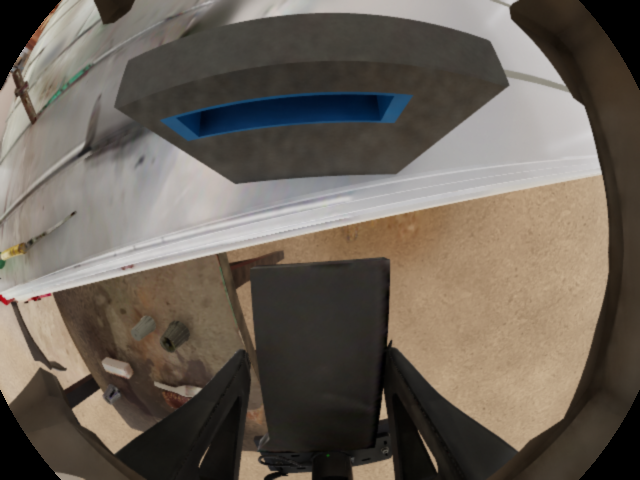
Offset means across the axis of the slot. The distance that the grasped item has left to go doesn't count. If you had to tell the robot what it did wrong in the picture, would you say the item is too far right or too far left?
I'd say it's too far right.
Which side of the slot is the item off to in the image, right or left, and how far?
Right, 9.0 mm
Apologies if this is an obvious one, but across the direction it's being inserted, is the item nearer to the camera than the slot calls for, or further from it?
further
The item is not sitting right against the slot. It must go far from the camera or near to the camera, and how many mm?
Near to the camera, by 31.2 mm.
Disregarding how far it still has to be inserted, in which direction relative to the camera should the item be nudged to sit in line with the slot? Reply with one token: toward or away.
toward
